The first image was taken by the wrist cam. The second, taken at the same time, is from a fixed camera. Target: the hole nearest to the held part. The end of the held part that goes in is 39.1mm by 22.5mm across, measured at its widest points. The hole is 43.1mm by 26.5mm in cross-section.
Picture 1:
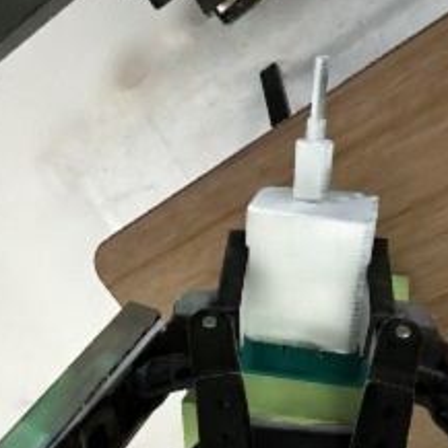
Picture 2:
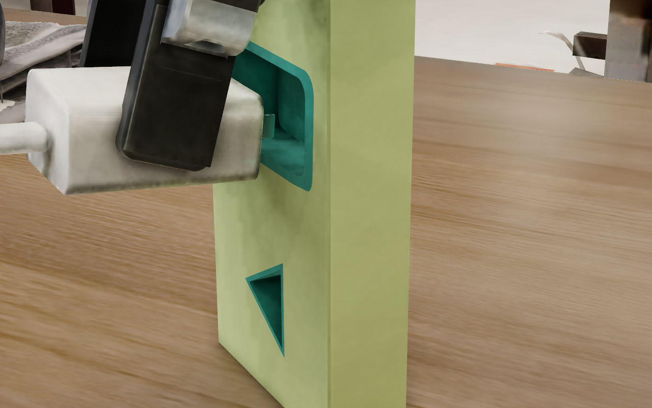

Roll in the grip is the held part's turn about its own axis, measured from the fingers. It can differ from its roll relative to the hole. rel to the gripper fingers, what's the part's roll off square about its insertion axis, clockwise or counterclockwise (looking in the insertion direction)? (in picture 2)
clockwise
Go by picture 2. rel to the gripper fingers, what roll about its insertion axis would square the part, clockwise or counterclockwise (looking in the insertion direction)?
counterclockwise
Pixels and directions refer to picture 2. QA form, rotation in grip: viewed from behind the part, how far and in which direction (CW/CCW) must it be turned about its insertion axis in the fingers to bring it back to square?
7.1° CCW
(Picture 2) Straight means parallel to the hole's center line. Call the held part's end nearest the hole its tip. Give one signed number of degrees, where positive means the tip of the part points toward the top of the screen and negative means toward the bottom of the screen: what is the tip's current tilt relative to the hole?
-5.5
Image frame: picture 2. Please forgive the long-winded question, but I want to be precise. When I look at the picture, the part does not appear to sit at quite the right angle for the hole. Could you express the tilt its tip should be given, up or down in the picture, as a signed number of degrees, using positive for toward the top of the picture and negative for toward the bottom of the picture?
+5.5°
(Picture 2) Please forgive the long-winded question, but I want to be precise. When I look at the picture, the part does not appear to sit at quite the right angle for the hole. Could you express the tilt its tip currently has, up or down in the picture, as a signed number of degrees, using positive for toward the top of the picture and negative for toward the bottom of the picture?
-5.5°
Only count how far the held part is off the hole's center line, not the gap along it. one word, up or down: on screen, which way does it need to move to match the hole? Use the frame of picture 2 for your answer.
up
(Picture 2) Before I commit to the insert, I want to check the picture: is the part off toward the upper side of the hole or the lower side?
It's off toward the lower side in the picture.
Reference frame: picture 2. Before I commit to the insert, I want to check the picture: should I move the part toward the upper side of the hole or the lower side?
Move it toward the upper side in the picture.
